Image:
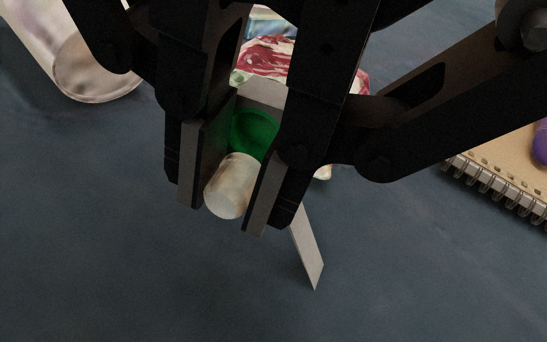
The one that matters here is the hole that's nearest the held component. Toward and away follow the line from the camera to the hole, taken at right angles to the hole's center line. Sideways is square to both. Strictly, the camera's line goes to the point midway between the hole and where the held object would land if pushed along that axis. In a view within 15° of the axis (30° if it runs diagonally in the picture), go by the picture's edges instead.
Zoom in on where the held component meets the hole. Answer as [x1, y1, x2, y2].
[180, 90, 320, 230]
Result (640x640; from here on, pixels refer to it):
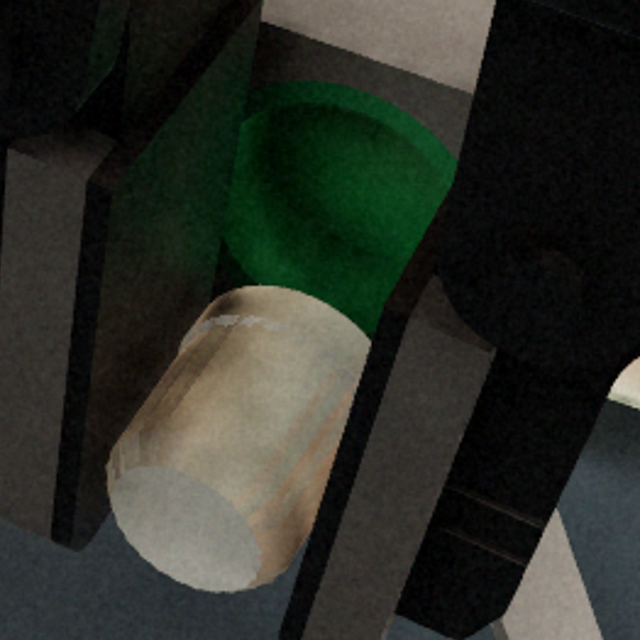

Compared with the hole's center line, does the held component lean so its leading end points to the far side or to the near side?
Near side

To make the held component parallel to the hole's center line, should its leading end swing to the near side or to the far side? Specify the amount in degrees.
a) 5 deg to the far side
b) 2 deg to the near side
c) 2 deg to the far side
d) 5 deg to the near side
a

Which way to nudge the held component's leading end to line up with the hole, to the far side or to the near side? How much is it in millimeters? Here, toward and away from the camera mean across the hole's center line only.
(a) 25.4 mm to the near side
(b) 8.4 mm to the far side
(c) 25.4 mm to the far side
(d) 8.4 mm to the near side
d

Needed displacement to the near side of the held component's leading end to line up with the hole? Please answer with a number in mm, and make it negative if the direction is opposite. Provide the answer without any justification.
8.4
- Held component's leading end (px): x=294, y=368
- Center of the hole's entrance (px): x=335, y=220
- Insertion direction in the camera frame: [0.35, -0.57, 0.75]
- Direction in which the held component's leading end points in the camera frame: [0.38, -0.63, 0.68]
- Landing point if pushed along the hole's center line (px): x=328, y=319
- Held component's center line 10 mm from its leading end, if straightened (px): x=238, y=448
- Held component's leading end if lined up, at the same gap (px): x=299, y=266
